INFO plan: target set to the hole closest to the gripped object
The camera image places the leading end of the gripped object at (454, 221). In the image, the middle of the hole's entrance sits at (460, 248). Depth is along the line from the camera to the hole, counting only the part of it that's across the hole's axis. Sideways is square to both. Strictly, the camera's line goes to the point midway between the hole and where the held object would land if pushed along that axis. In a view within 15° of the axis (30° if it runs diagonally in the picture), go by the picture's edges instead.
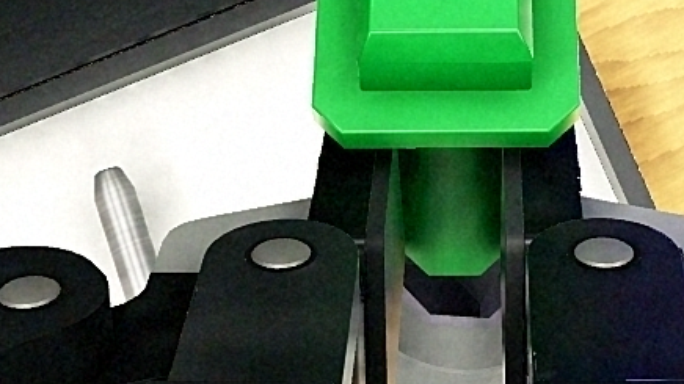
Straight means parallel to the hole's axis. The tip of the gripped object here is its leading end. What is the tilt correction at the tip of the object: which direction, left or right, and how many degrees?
Left, 13.4°

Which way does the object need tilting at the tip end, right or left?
Left

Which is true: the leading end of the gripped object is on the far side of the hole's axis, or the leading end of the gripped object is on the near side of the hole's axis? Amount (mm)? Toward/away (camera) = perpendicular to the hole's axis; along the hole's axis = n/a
3 mm to the near side

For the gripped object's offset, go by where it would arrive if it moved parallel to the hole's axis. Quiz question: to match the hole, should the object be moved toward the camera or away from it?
Away from it

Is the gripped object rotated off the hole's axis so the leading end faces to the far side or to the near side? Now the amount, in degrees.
0.0°
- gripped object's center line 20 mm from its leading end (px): (451, 127)
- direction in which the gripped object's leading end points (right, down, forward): [0.01, 0.55, 0.84]
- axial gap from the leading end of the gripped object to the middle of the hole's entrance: 13 mm
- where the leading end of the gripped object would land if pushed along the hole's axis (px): (432, 263)
